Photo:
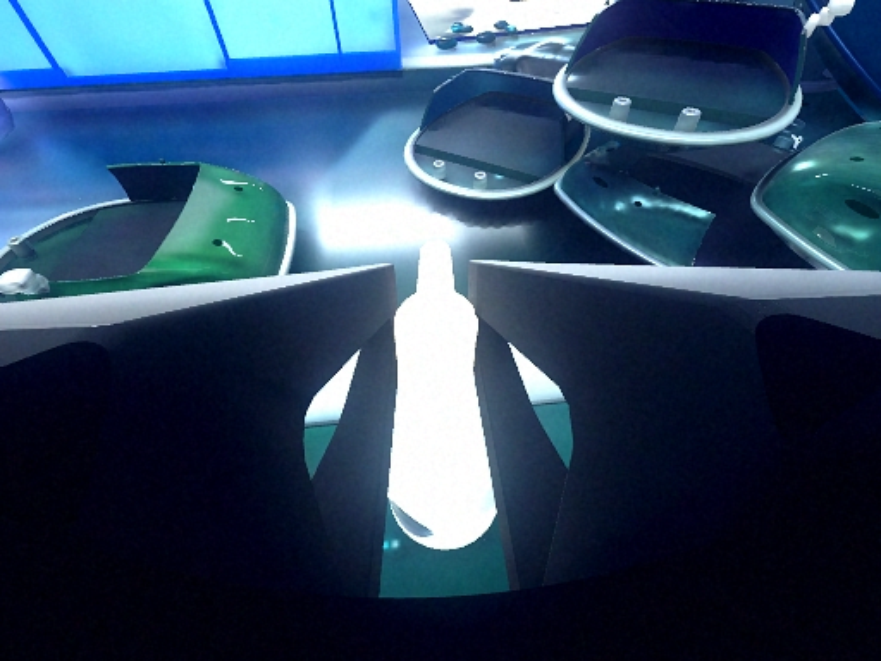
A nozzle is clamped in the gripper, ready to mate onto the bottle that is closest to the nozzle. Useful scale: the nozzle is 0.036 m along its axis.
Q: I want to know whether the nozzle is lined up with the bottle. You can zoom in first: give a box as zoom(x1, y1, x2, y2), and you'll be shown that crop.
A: zoom(240, 210, 560, 530)
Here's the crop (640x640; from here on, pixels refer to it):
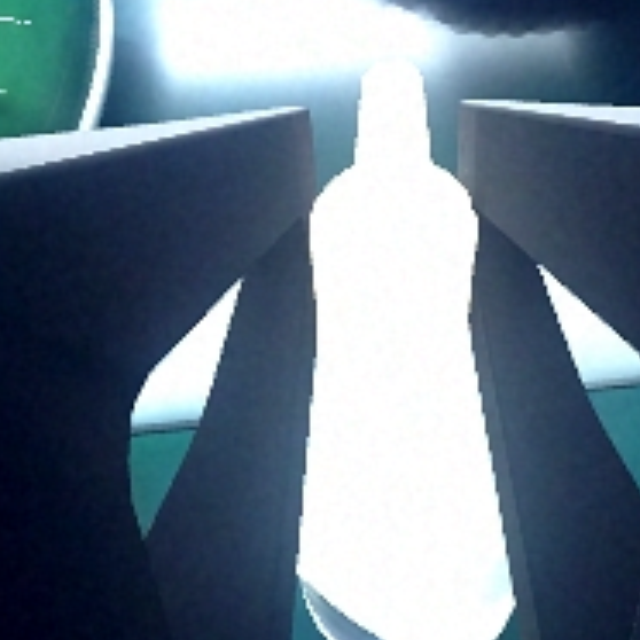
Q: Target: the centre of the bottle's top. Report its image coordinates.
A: (418, 401)
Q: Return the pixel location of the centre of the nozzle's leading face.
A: (394, 325)
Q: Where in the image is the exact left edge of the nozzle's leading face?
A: (319, 326)
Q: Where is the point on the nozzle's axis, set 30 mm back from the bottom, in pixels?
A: (383, 126)
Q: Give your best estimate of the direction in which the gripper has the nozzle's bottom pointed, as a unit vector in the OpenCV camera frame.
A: [0.02, 0.64, 0.76]
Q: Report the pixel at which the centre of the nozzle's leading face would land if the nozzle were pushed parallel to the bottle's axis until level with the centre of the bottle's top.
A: (397, 427)
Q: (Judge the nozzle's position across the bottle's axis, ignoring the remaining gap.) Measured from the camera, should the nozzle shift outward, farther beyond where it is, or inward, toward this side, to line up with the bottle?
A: Outward
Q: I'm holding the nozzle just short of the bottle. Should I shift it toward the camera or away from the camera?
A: I should shift it away from the camera.
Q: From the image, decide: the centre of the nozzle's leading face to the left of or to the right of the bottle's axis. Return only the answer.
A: left
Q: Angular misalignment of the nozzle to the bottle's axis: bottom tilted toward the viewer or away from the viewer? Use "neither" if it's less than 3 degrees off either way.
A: neither
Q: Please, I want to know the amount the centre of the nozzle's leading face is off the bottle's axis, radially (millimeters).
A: 4.9 mm
